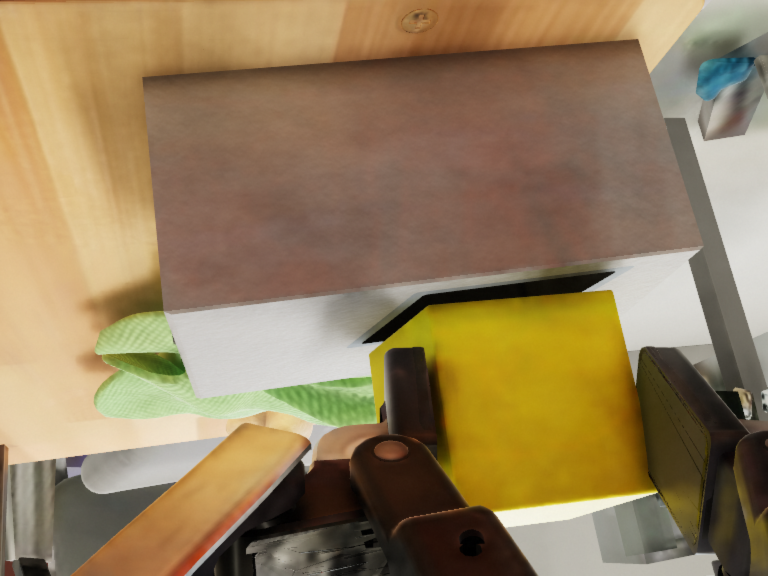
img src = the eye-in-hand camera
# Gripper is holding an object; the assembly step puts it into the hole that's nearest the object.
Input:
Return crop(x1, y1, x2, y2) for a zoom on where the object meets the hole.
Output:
crop(330, 166, 740, 576)
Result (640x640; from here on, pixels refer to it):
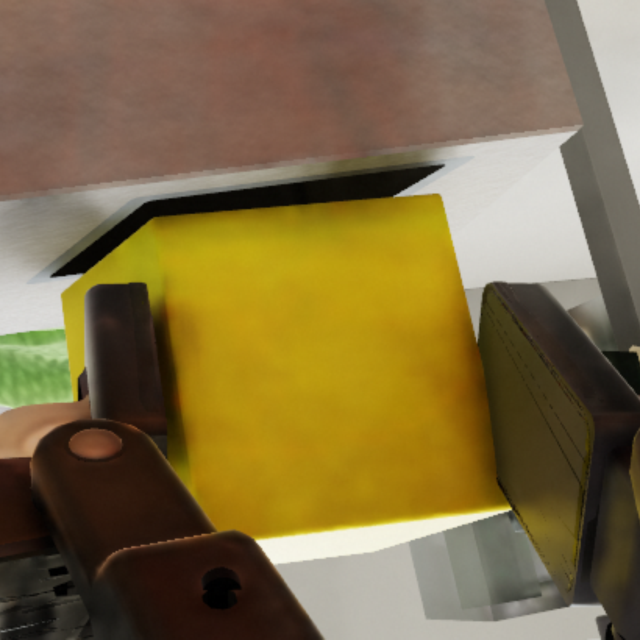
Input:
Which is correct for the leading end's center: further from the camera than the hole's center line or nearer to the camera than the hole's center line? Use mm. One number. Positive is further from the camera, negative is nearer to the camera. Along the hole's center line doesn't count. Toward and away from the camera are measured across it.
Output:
1.6
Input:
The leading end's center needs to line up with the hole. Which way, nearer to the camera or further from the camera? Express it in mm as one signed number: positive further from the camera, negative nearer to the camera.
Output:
-1.6
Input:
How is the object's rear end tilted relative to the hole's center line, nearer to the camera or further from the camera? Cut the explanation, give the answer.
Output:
Nearer
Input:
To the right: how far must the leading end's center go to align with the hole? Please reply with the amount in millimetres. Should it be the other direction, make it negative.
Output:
0.1
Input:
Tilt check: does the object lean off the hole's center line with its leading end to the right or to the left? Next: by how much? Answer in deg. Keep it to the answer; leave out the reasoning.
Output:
Right, 1.5 degrees
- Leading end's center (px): (241, 244)
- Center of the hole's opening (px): (238, 223)
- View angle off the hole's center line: 73.7 degrees
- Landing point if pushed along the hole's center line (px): (238, 227)
